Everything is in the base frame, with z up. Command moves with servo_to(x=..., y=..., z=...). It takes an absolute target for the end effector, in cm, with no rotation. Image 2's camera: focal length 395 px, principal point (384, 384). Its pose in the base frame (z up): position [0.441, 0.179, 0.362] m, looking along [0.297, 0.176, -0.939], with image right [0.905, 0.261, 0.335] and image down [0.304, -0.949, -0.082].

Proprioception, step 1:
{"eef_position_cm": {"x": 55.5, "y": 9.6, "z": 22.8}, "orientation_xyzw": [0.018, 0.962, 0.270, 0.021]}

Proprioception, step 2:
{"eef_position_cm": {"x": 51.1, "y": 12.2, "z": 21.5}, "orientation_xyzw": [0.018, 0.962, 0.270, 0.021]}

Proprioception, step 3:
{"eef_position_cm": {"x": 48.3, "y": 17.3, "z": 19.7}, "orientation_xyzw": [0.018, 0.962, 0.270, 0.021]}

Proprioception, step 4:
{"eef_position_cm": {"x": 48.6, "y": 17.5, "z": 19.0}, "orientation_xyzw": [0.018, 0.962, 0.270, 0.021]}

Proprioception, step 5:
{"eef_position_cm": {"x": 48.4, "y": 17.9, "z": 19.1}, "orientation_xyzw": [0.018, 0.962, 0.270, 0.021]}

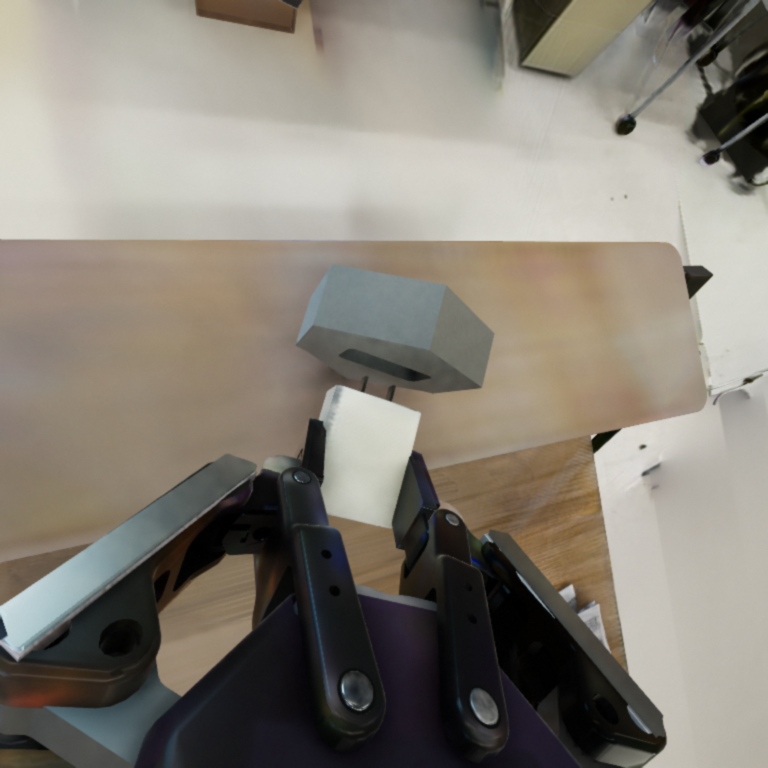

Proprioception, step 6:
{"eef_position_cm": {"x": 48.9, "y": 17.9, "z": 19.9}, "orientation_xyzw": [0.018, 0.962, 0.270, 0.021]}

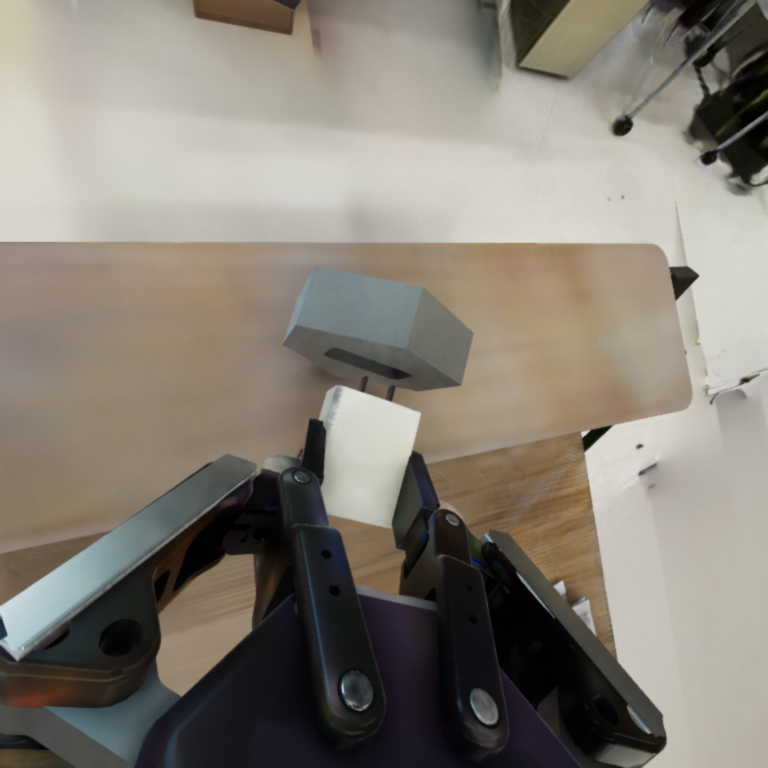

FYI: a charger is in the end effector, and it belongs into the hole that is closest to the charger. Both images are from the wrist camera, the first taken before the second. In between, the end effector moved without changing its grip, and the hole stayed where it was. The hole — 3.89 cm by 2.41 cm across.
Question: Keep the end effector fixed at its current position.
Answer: servo_to(x=48.9, y=17.9, z=19.9)
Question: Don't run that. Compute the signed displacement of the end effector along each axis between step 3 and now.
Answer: {"x": 0.6, "y": 0.6, "z": 0.2}
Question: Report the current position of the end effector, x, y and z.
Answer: {"x": 48.9, "y": 17.9, "z": 19.9}
